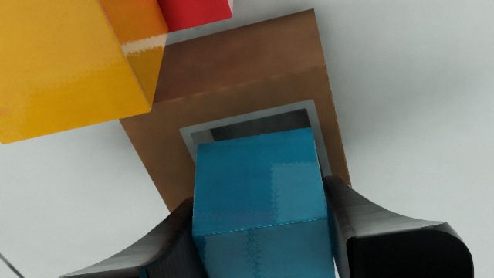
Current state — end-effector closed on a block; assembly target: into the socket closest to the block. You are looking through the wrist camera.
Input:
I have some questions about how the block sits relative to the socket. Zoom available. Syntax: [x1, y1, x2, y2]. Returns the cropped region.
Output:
[120, 8, 390, 278]
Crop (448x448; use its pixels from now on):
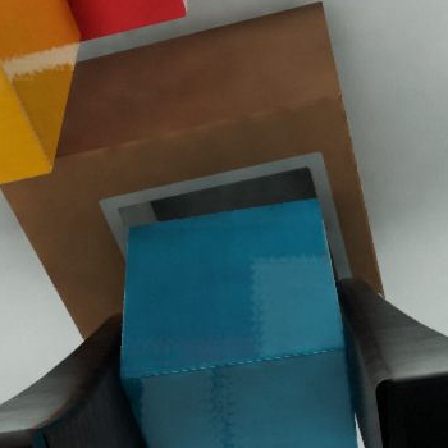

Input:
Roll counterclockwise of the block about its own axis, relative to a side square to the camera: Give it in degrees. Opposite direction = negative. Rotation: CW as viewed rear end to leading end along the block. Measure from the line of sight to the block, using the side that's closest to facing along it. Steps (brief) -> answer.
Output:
Across its leading end, its midline runs from [148, 290] to [327, 264]
Square to the camera, that would run from [147, 284] to [327, 271]
So it's rolled about 6° counterclockwise
So: 6

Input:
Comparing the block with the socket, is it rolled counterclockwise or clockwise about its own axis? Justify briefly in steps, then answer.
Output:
Across its leading end, its midline runs from [148, 290] to [327, 264]
Matched to the socket, that would run from [150, 296] to [326, 258]
So it's rolled about 5° clockwise
So: clockwise

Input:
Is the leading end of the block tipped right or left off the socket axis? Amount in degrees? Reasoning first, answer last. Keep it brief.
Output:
Leading end at [237, 277]
30 mm back along its center line: [245, 389]
If it were straight, that would be at [241, 387]
The difference has a component of 4.0 px right
At about 5.22 px/mm, that's 4.0 / 5.22 = 0.8 mm
Its rear end leans asin(0.8 / 30) = 2° that way, so its leading end points left
So: left, 2°

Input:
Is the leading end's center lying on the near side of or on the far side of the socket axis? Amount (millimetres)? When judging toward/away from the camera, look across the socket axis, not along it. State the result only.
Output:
far side, 3.5 mm
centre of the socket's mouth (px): [235, 257]
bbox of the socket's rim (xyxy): [116, 166, 344, 335]
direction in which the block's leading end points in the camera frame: [-0.03, -0.66, 0.75]
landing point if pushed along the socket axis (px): [236, 269]
